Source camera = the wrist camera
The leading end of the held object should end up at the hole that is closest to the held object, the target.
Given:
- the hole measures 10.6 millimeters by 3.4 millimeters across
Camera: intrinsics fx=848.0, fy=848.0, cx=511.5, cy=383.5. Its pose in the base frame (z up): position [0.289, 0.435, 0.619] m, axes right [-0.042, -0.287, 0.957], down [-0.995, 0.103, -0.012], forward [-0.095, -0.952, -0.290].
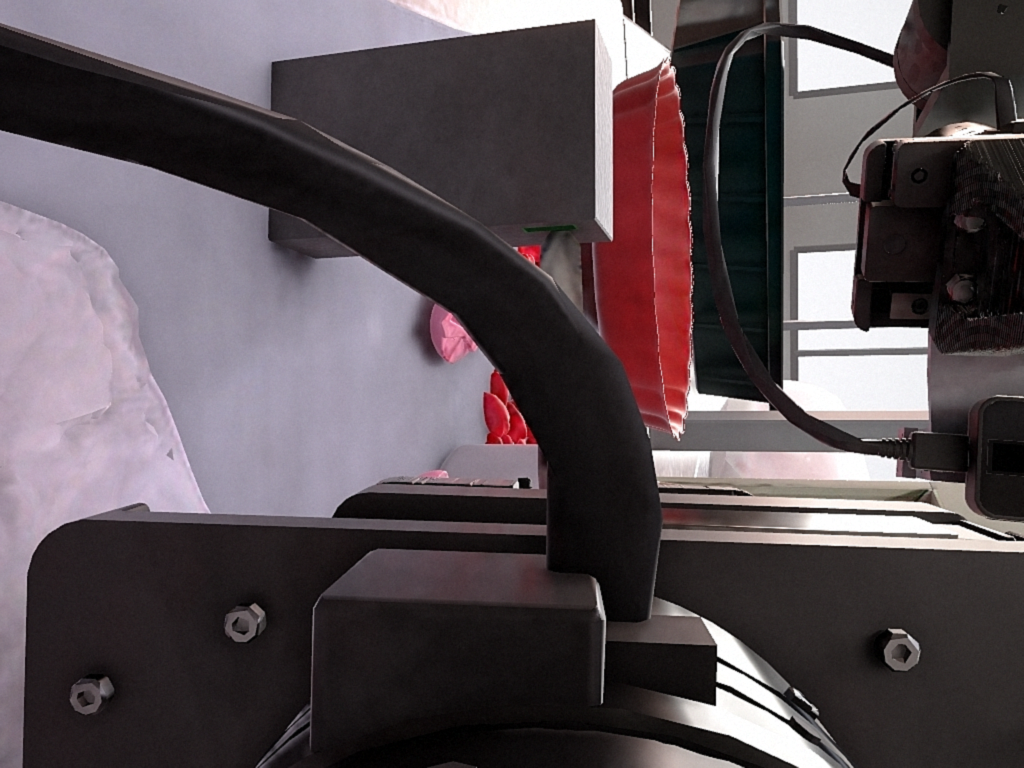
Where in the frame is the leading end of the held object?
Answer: (560,231)
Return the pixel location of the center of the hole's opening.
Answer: (549,228)
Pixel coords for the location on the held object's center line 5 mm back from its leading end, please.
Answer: (560,255)
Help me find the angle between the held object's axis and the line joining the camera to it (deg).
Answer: 79
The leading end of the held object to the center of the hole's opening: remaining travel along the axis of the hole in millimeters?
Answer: 0.3 mm
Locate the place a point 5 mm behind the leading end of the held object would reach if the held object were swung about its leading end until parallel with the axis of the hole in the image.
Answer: (560,255)
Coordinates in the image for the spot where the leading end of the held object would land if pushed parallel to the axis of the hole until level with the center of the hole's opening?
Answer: (560,230)
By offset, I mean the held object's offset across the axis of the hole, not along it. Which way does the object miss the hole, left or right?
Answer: right
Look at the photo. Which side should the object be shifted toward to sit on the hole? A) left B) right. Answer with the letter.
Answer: A
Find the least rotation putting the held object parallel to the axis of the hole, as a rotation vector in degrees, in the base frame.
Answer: [0, 0, -2]
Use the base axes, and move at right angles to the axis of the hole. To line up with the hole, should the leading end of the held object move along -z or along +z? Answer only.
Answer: -z
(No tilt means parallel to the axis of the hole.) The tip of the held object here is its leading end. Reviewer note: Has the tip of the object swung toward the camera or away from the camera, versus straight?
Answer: The tip has swung 2° toward the camera.
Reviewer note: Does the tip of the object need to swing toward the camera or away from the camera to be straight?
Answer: The tip needs to swing 2° away from the camera.
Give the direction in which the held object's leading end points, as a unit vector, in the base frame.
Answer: [0.99, -0.12, 0.00]
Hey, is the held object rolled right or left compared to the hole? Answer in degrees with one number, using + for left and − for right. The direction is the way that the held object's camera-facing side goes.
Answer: -13
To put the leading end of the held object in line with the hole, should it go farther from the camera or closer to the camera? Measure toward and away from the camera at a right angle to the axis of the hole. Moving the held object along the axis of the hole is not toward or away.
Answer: closer
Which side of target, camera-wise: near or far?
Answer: Far.
